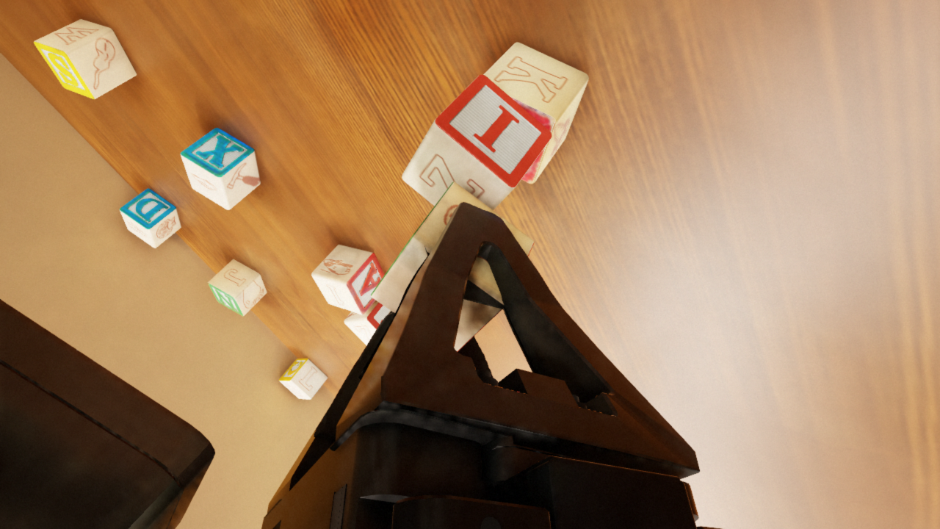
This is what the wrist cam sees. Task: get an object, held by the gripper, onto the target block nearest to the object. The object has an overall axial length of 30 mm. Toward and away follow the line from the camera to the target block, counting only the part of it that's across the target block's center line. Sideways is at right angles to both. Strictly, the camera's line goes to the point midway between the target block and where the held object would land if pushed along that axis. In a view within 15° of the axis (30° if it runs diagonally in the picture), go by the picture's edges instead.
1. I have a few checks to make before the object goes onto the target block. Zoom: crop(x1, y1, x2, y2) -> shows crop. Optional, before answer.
crop(300, 70, 600, 370)
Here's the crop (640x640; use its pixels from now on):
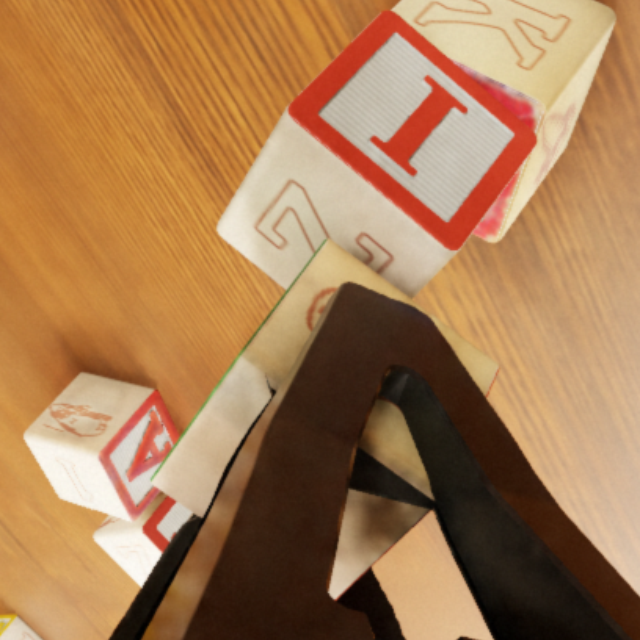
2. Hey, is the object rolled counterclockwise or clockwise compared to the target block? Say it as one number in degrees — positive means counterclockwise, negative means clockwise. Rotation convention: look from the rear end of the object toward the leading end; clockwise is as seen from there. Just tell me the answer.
2
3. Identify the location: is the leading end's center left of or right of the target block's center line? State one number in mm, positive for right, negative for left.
15.1
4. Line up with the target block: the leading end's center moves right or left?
Left
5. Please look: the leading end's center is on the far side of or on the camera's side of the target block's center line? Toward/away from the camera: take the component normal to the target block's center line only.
Far side
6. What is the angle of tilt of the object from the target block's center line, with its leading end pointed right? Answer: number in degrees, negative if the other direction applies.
-3
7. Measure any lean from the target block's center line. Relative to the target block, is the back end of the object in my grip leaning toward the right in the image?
Yes
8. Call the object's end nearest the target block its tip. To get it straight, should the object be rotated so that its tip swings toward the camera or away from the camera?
Toward the camera
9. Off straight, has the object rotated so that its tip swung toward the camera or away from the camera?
Away from the camera
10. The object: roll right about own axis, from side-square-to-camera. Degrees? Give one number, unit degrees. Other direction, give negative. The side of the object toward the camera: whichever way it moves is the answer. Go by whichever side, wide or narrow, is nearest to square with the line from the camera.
7
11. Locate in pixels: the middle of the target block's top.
(325, 242)
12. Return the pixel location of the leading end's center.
(364, 361)
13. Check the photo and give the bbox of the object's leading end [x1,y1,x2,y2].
[238, 231, 504, 473]
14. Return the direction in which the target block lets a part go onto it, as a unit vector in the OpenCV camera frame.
[0.48, -0.67, 0.56]
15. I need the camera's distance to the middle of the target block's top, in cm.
16.6 cm
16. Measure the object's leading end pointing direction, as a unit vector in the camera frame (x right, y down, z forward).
[0.33, -0.59, 0.74]
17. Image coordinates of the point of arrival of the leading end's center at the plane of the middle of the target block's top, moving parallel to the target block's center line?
(384, 334)
